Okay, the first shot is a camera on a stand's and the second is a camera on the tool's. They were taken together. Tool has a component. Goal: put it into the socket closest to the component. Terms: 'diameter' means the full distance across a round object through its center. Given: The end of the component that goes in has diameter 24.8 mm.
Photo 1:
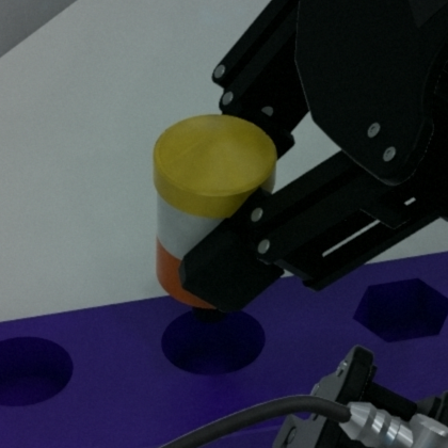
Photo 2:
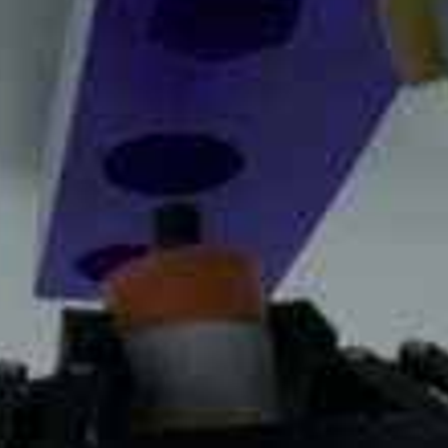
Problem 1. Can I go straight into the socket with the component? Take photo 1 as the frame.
No. Swing the component's rear end 4 degrees to the left and 4 degrees away from the viewer, pivoting on its leading end. Then guide it straight in.
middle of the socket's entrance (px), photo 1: [213, 340]
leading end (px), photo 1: [210, 312]
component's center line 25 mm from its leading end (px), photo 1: [212, 237]
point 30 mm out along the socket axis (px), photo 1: [206, 246]
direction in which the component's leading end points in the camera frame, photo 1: [-0.02, 0.74, 0.68]
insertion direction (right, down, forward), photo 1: [0.06, 0.77, 0.63]
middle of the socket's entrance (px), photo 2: [172, 166]
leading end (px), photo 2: [174, 212]
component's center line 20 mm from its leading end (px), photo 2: [184, 311]
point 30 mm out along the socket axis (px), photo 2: [172, 317]
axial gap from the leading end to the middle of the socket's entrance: 9.4 mm
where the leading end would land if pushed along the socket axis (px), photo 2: [174, 167]
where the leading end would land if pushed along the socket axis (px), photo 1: [212, 341]
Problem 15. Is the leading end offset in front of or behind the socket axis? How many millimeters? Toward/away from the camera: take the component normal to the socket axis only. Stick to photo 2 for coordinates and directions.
0.4 mm behind
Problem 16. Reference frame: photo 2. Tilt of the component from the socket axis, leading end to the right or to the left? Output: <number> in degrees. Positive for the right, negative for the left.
-5
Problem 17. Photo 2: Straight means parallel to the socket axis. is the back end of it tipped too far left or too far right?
right
